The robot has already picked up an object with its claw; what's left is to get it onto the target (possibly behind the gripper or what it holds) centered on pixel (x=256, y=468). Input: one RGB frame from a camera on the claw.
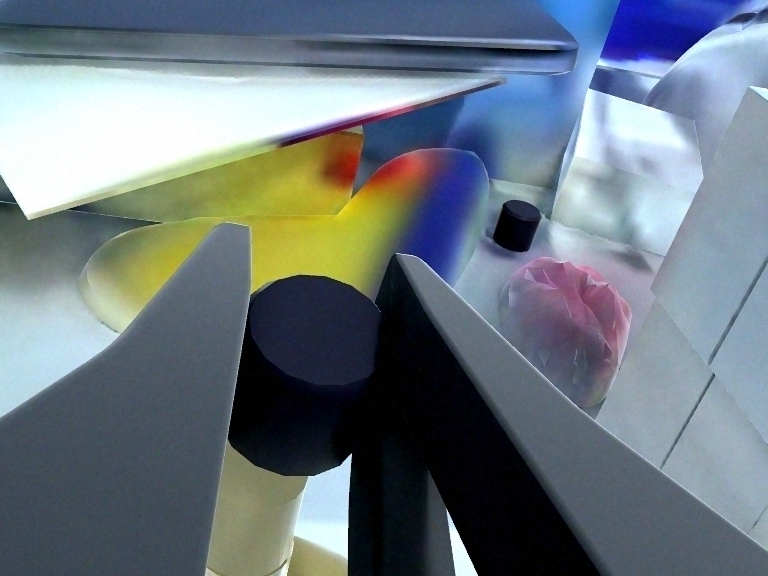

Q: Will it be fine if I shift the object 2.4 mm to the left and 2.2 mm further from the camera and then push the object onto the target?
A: No. Swing the object's top 4° to the left and 13° further from the camera, pivoting on its lower end. Then make that move, and push it straight on.
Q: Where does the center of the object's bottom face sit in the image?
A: [290, 414]
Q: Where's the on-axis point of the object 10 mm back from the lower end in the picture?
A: [311, 354]
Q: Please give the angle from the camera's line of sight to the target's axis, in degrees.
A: 45°
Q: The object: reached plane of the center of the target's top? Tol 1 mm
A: No
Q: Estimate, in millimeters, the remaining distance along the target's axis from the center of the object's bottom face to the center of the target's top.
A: 10.7 mm
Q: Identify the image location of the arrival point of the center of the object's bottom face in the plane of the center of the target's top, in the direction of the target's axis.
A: [274, 487]
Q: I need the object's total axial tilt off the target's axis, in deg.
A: 13°
